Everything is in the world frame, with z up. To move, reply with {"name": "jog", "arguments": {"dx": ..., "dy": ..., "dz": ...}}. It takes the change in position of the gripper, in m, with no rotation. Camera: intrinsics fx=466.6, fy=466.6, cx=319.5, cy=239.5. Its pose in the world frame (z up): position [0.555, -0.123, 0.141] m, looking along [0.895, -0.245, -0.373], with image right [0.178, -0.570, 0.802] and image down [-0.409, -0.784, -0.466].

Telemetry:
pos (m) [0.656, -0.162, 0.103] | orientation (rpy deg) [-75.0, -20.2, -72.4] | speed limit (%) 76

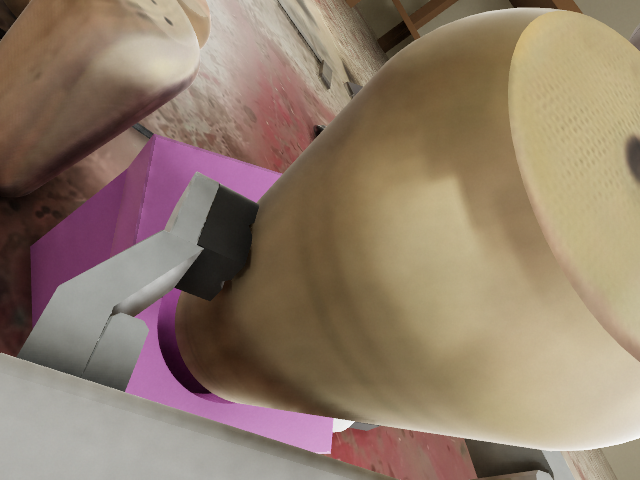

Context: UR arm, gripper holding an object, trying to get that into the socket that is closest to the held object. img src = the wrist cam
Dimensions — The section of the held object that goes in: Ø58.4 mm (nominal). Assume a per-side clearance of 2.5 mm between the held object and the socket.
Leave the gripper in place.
{"name": "jog", "arguments": {"dx": 0.000, "dy": 0.000, "dz": 0.000}}

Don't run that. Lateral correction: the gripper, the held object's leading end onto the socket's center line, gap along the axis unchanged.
{"name": "jog", "arguments": {"dx": 0.002, "dy": -0.003, "dz": 0.001}}
